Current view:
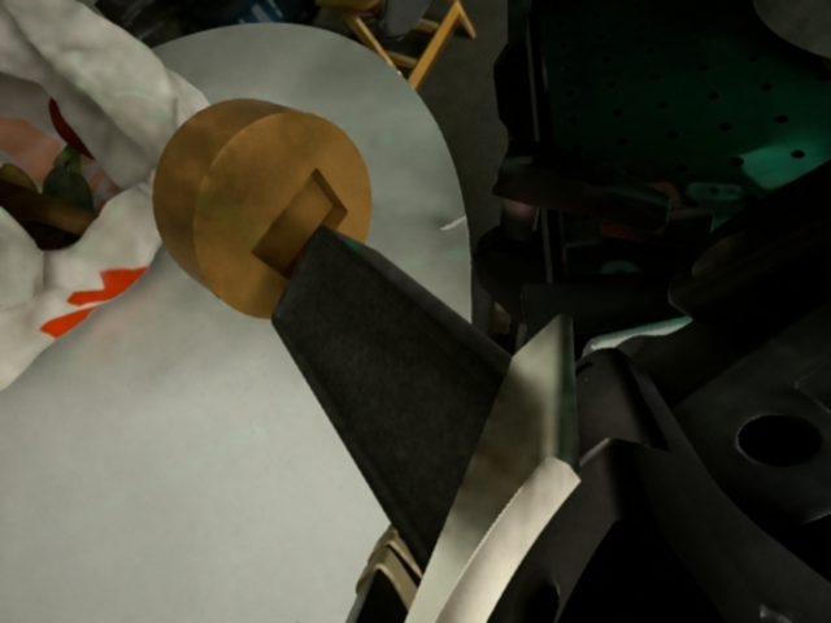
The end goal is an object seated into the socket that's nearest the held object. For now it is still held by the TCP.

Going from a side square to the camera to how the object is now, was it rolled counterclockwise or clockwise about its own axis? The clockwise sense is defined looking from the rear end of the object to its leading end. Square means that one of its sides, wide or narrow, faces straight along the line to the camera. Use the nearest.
Counterclockwise

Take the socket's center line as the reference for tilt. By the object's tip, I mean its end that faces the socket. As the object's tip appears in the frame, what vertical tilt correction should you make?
Tip tilted down

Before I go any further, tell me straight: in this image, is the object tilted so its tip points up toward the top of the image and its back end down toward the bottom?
Yes

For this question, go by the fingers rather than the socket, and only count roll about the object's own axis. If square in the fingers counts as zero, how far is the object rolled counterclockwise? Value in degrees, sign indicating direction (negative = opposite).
8

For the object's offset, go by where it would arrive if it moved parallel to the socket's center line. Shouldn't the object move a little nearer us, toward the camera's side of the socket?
No

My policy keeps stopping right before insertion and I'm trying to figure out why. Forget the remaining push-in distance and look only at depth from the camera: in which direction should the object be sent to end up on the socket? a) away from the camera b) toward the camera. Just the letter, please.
a

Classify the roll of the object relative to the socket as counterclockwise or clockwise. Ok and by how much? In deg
Counterclockwise, 19 degrees

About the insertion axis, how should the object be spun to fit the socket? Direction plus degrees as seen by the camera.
CW 19°

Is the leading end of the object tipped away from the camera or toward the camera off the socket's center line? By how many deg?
Away, 14 degrees

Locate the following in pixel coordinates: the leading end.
(323, 281)

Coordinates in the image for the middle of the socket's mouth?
(305, 229)

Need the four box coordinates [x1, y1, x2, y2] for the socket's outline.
[249, 166, 348, 284]

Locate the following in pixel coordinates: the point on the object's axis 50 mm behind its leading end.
(382, 347)

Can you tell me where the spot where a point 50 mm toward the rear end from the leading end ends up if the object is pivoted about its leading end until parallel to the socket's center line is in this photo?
(411, 332)

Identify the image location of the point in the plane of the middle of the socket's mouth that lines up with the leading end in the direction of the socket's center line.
(279, 256)

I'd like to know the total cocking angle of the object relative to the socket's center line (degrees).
17 degrees
